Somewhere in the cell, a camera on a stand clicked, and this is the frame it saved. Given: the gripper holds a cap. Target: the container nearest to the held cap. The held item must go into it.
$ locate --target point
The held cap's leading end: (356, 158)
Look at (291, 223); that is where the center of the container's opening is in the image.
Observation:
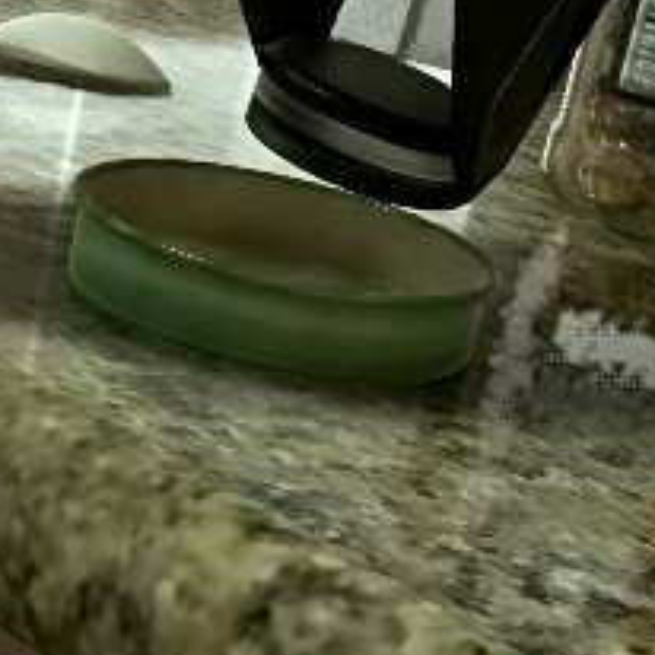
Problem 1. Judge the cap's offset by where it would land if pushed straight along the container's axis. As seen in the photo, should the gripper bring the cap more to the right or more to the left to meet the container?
It should bring it more to the left.
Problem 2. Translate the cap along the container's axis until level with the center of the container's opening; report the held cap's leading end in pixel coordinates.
(340, 228)
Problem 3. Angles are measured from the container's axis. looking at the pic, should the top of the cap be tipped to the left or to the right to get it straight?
left
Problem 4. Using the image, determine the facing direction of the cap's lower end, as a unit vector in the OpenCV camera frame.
[-0.37, 0.86, 0.36]
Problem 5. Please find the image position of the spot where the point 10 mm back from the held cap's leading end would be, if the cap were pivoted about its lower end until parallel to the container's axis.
(369, 101)
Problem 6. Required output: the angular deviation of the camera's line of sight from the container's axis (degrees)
77°
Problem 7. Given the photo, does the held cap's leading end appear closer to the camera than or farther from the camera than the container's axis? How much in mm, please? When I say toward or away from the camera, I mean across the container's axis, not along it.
Can't tell exactly from this view: probably between 1.0 mm closer and 10.0 mm farther. I'd look again from closer, or from another side.
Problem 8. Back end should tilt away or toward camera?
away
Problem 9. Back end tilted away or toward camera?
toward
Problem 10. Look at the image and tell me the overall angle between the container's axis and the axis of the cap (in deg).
9°
